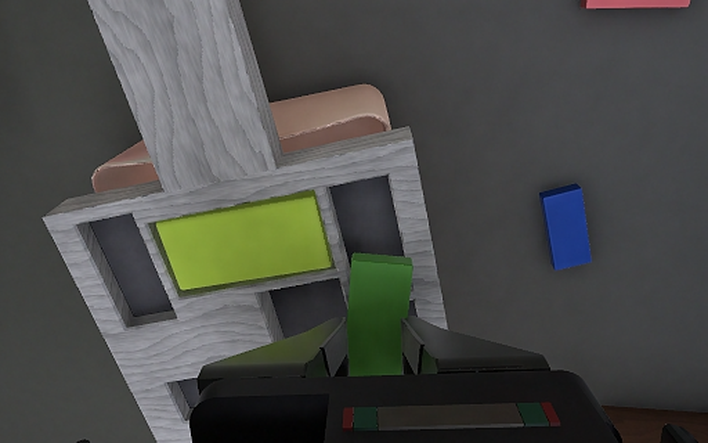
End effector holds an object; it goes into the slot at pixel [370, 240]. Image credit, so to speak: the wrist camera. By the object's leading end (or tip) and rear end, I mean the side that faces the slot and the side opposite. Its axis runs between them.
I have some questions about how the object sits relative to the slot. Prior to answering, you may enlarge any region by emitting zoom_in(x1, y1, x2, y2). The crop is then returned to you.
zoom_in(180, 60, 520, 400)
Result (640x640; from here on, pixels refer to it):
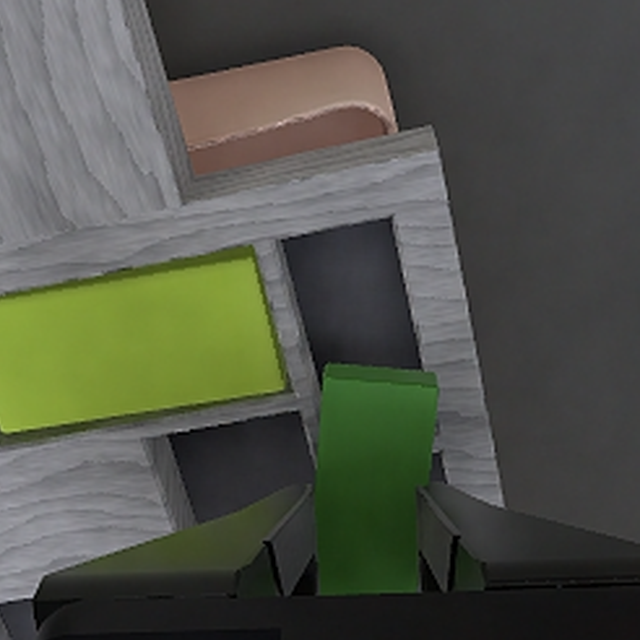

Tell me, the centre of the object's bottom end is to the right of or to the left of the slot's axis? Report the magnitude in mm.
2.0 mm right

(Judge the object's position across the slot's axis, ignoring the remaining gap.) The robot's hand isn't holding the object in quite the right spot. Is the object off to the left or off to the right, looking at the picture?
It's off to the right.

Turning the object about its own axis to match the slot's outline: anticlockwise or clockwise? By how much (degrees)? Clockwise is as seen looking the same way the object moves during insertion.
16.2° anticlockwise

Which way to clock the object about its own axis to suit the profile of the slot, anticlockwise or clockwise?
Anticlockwise

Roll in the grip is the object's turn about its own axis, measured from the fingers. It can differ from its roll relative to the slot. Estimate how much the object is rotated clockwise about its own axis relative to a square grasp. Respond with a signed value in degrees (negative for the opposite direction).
7.0

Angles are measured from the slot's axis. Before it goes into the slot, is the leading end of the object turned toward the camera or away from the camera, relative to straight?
away

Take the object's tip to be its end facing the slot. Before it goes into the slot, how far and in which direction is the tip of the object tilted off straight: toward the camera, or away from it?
8.2° away from the camera

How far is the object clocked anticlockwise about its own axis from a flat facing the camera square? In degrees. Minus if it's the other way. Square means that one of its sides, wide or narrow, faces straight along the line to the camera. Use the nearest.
-3.1

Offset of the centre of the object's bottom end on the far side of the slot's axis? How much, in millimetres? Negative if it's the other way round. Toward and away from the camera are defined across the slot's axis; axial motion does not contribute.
17.3

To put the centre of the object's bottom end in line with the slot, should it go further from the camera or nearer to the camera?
Nearer

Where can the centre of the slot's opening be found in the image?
(358, 340)

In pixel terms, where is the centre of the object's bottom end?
(370, 480)

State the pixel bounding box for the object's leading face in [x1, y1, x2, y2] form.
[309, 361, 437, 592]

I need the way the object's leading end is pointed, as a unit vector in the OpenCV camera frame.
[0.06, -0.29, 0.96]

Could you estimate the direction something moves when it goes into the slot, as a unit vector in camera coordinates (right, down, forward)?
[0.03, -0.42, 0.91]

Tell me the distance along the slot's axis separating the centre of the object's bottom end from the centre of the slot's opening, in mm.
20.2

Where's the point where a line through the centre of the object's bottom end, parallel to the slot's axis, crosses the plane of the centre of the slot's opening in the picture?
(369, 420)

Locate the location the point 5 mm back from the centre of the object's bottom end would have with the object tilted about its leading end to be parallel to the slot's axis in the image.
(371, 497)
